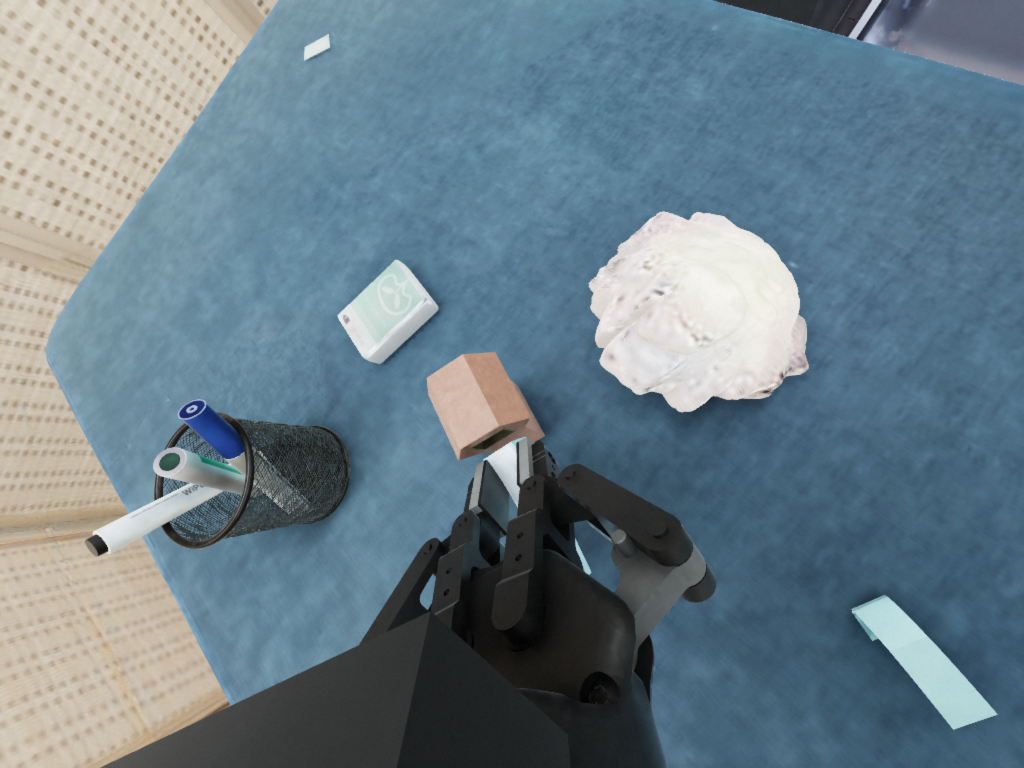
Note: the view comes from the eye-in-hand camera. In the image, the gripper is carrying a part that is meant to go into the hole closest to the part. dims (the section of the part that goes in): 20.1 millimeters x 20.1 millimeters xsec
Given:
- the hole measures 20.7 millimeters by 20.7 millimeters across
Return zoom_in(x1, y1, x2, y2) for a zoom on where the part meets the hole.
zoom_in(450, 380, 550, 480)
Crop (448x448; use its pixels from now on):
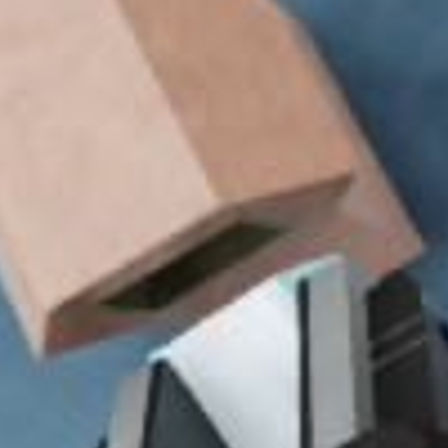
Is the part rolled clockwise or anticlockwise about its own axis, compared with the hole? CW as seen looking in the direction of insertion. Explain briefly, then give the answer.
Across its leading end, its midline runs from (189, 332) to (309, 258)
Matched to the hole, that would run from (181, 333) to (316, 257)
So it's rolled about 13° anticlockwise
Answer: Anticlockwise
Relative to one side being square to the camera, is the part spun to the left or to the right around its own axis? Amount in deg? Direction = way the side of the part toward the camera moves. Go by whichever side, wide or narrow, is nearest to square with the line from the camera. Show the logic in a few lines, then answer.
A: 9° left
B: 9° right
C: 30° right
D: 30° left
Across its leading end, its midline runs from (189, 332) to (309, 258)
Square to the camera, that would run from (175, 332) to (319, 260)
So it's rolled about 30° to the left
Answer: D
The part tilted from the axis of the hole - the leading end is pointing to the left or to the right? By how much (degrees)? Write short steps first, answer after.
Leading end at (248, 296)
10 mm back along its center line: (284, 370)
If it were straight, that would be at (285, 369)
The difference has a component of 1.2 px to the left
At about 8.34 px/mm, that's 1.2 / 8.34 = 0.1 mm
Its tail end leans asin(0.1 / 10) = 1° that way, so its leading end points to the right
Answer: Right, 1°
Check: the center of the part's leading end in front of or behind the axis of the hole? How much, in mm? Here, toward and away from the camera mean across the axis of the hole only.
Hard to tell from this view: probably between 8.0 mm in front and 4.0 mm behind. I'd look again from closer, or from another side.
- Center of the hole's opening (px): (196, 267)
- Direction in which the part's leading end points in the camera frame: [-0.44, -0.85, 0.29]
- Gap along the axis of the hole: 6.5 mm
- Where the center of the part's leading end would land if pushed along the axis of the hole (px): (224, 249)
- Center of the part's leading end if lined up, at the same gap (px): (220, 313)
